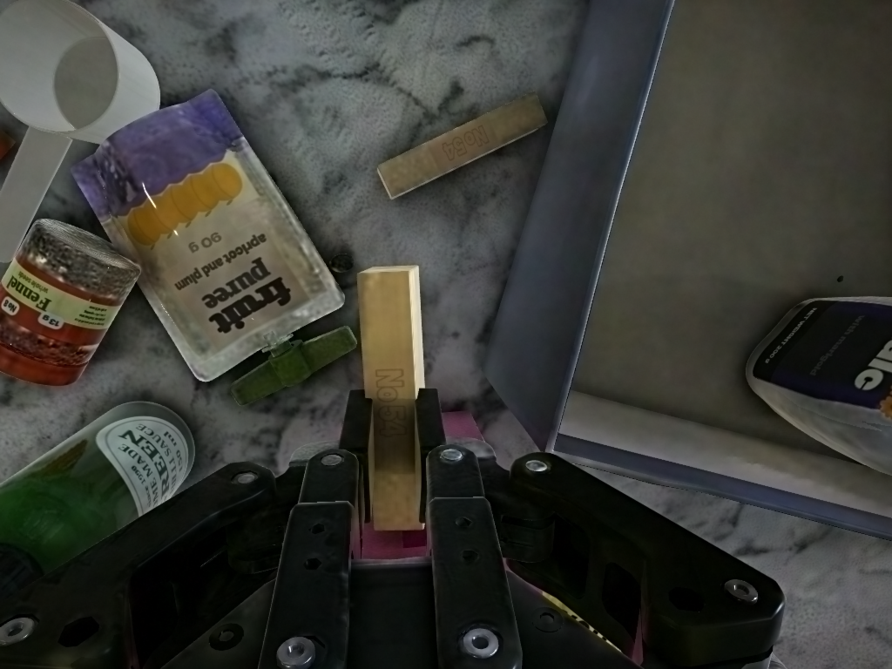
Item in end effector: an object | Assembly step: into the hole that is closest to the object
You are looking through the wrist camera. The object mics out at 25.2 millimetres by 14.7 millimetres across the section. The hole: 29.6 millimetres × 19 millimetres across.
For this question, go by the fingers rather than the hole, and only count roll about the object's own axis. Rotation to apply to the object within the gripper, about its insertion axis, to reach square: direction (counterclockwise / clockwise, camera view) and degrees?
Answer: counterclockwise, 8°

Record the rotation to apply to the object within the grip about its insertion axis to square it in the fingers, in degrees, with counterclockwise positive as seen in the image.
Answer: +8°

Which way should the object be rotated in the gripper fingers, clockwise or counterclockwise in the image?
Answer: Counterclockwise

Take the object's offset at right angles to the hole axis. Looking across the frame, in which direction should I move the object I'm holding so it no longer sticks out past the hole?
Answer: To the right.

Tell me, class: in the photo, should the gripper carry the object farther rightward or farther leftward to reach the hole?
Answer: It should carry it farther rightward.

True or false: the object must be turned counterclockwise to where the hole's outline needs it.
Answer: True

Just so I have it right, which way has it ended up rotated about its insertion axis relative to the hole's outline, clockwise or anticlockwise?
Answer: Clockwise

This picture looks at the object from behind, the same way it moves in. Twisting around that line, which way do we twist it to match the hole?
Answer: Counterclockwise.

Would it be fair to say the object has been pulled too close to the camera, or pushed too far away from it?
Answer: pulled

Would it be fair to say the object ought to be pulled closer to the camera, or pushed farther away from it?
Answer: pushed

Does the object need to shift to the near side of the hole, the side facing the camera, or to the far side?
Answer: far
